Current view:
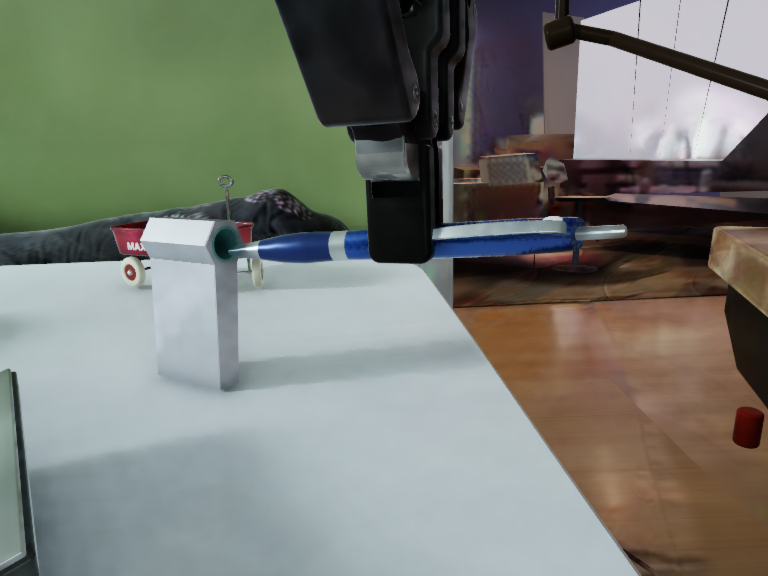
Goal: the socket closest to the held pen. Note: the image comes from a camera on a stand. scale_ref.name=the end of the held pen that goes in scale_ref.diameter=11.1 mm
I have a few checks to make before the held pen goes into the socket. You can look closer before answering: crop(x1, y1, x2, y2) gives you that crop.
crop(200, 200, 320, 320)
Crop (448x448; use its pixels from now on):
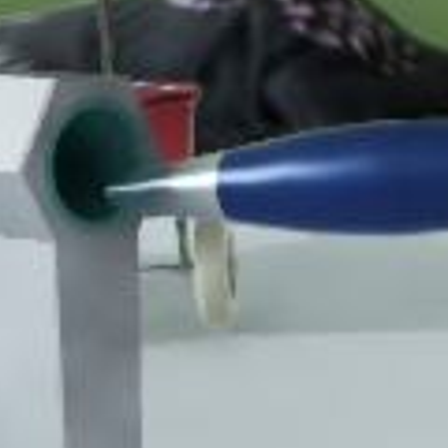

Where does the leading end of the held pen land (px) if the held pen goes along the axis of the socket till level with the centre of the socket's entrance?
[110, 192]

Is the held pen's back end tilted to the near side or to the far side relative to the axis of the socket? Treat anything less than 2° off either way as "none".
Far side

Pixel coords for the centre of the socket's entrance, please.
[96, 165]

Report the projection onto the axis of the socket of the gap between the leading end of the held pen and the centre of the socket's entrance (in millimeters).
0.5 mm

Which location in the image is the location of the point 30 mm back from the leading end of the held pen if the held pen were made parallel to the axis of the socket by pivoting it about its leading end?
[344, 213]

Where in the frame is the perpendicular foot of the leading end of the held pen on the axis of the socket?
[99, 165]
